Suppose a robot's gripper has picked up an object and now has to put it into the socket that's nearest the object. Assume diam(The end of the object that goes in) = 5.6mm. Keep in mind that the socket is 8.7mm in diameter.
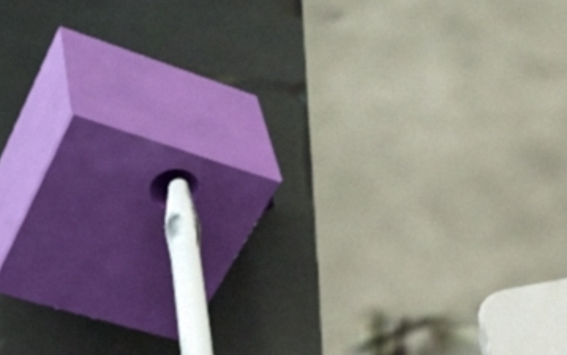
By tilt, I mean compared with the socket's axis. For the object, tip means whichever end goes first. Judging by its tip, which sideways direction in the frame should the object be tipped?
Left
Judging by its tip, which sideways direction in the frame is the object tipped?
Right
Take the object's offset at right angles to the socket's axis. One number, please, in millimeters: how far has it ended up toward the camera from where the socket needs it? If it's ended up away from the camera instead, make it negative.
+3.5 mm
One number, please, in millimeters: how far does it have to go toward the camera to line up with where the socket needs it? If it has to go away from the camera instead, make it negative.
-3.5 mm
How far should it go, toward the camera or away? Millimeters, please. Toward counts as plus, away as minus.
-3.5 mm
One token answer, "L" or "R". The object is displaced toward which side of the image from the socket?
R
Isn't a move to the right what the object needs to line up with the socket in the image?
No
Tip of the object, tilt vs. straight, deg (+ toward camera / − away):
-2.0°
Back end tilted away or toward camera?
toward
